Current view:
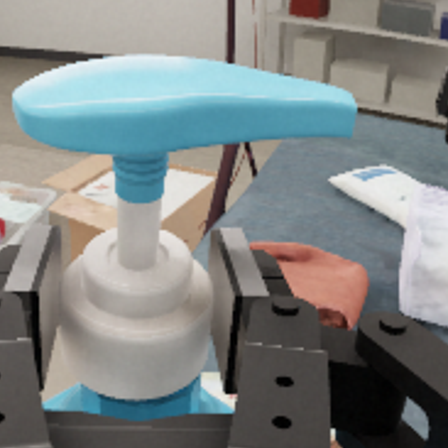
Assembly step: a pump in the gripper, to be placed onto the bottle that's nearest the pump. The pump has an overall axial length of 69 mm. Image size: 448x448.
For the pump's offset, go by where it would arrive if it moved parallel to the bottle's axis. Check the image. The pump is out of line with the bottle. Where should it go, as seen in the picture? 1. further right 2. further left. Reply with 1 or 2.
1
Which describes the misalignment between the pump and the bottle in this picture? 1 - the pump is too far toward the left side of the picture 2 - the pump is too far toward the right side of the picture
1
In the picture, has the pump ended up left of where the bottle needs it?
Yes
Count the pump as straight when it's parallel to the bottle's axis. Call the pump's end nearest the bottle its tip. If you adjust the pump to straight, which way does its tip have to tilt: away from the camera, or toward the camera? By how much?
Toward the camera, 8.1 degrees
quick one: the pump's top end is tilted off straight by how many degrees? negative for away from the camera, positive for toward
+8.1°
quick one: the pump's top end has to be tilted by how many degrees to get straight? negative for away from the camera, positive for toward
-8.1°
